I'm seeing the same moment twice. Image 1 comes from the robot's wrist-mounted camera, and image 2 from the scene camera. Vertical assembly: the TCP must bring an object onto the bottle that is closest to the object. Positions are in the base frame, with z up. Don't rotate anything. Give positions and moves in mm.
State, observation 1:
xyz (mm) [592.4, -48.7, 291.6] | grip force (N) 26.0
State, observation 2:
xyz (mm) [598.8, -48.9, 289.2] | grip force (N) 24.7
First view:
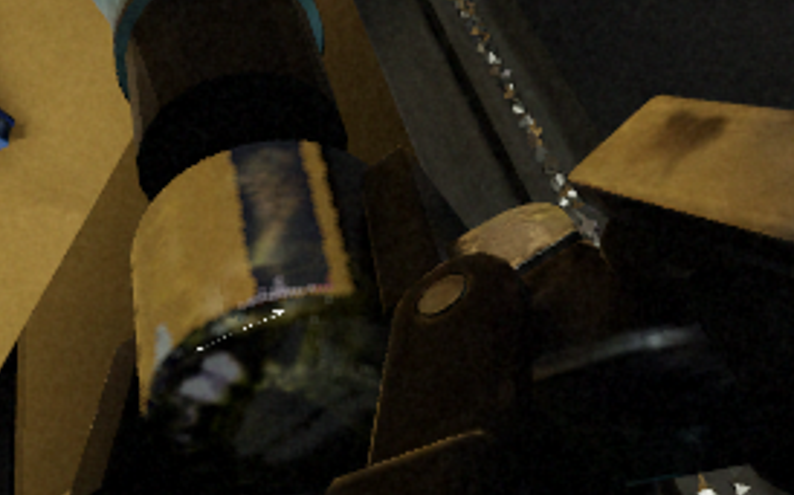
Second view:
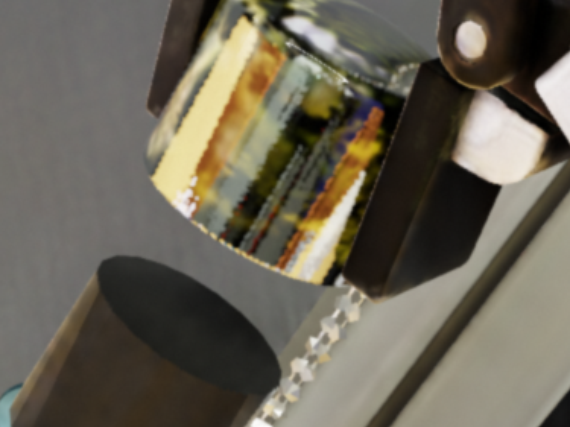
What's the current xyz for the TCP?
[598.8, -48.9, 289.2]

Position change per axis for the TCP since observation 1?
[6.4, -0.2, -2.4]
